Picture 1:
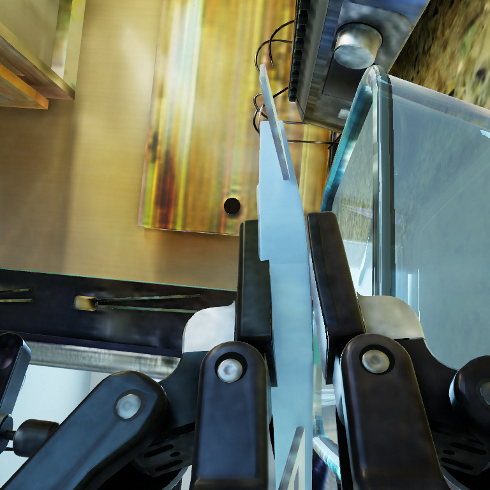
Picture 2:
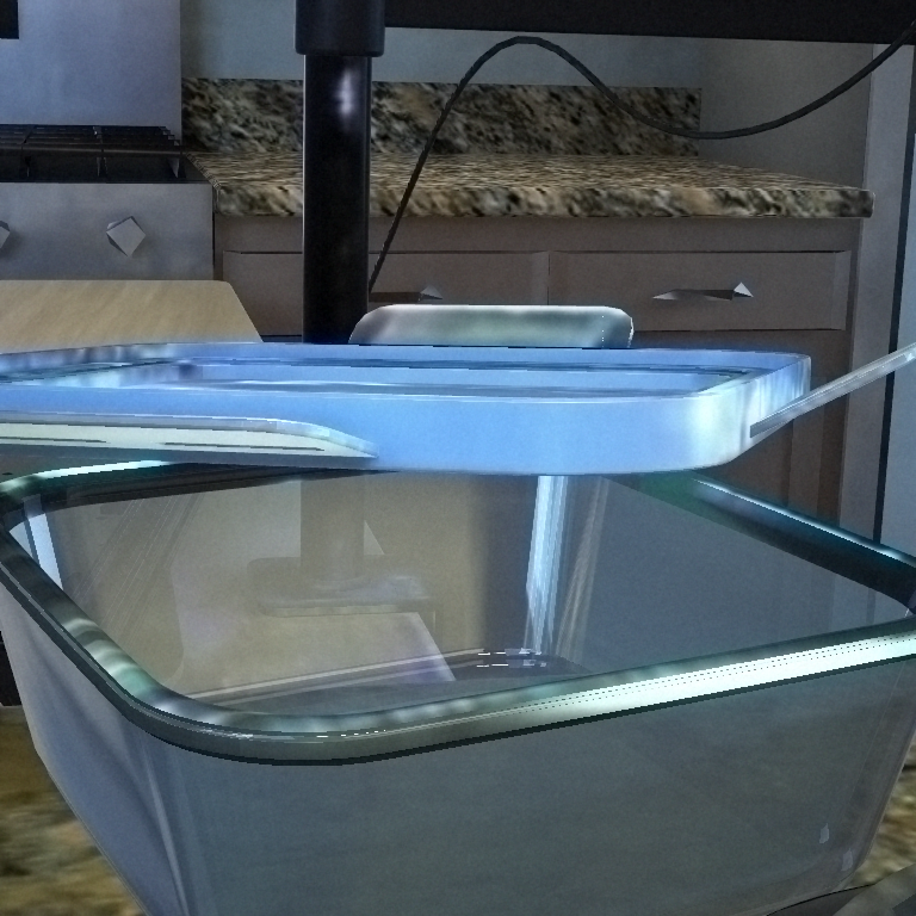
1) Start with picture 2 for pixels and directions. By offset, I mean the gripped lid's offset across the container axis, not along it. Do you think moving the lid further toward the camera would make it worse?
No

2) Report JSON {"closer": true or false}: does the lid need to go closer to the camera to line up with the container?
{"closer": true}

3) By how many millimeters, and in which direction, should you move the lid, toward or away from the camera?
17.2 mm toward the camera

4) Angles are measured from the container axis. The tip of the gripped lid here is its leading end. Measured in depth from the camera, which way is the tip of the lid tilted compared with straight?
Toward the camera

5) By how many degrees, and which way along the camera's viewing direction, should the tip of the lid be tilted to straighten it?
7° away from the camera

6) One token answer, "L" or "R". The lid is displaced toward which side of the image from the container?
L

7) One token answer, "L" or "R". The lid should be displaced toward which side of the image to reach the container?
R

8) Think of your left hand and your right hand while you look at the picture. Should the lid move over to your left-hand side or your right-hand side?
It should move over to the right-hand side.
